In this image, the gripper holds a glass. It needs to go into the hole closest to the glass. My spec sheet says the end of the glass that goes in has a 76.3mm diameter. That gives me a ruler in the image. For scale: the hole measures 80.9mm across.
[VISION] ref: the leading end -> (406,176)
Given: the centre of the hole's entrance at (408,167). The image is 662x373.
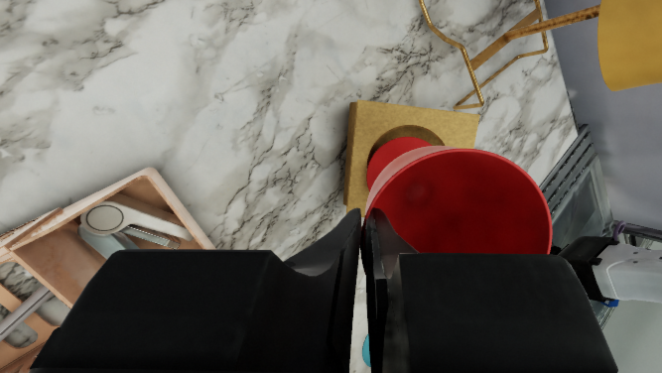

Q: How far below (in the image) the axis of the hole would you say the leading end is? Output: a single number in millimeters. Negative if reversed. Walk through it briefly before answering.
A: Leading end at (406,176), hole at (408,167)
Gap along the axis ≈ 3.3 mm
Pushed straight in, it lands at (405,176)
Its miss has a component of 8.5 px toward the bottom of the picture
Scale that way ≈ 1.02 px/mm
Offset = 8.5 / 1.02 = 8.3 mm
=> 8.3
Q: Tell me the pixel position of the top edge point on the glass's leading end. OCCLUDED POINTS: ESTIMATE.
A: (407,136)
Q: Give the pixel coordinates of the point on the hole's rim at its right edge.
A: (450,167)
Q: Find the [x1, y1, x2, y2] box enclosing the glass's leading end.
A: [366, 136, 445, 214]
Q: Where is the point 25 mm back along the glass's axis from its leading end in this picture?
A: (410,182)
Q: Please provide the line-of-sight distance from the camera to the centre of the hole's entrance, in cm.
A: 30.0 cm
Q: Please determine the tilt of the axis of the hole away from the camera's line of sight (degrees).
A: 12
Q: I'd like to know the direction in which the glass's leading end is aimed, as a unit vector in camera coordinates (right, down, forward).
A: [-0.04, -0.23, 0.97]
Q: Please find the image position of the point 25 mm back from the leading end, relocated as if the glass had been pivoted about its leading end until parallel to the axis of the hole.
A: (409,181)
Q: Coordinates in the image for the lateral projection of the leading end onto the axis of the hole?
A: (409,168)
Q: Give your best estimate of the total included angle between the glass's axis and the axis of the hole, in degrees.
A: 0
